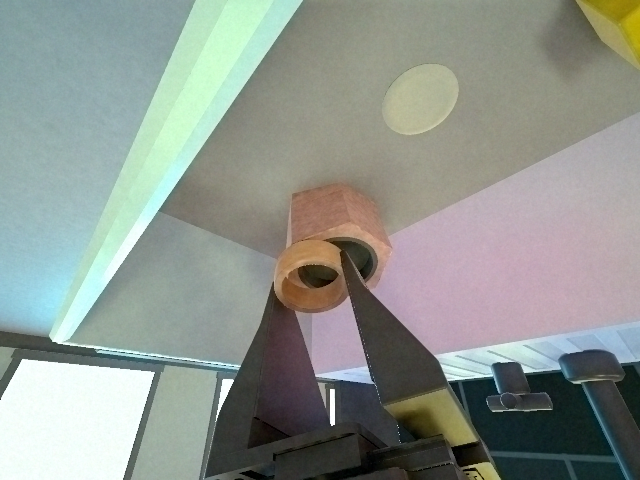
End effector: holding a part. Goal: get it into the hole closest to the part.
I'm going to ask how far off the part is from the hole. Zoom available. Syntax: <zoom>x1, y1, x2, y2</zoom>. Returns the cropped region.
<zoom>220, 160, 460, 400</zoom>
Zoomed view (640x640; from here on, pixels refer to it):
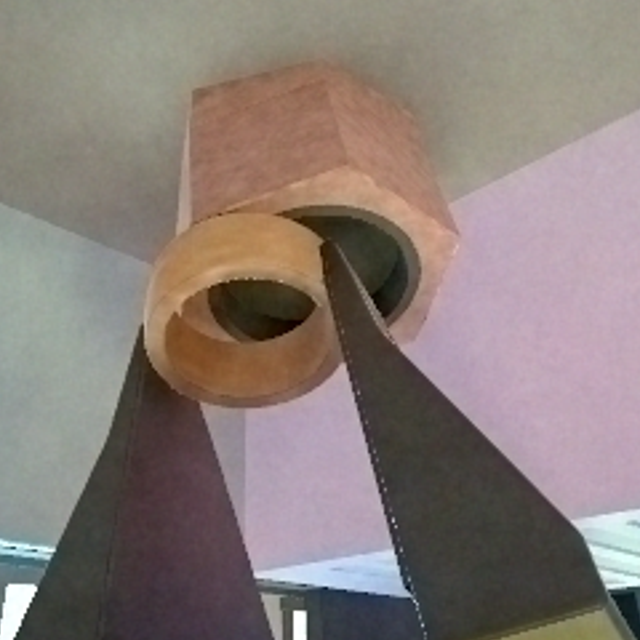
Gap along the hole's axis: 3 mm
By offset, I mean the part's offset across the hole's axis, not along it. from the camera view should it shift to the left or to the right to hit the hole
to the right
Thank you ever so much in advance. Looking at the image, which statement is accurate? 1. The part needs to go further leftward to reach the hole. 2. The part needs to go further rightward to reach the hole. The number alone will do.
2
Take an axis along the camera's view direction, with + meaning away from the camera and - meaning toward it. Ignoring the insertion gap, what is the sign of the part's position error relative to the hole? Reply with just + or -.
-
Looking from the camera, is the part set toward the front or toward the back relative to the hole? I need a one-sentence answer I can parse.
It is set toward the front.
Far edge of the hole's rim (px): [320, 348]
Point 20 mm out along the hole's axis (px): [328, 359]
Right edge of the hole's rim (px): [408, 273]
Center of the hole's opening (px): [314, 287]
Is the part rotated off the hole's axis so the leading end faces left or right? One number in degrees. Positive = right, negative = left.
2
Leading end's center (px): [246, 288]
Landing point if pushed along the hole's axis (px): [245, 279]
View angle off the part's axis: 42°
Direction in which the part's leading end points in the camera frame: [-0.05, -0.59, 0.81]
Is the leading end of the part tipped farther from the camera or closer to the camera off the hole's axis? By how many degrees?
Farther, 4°
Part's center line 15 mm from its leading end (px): [248, 339]
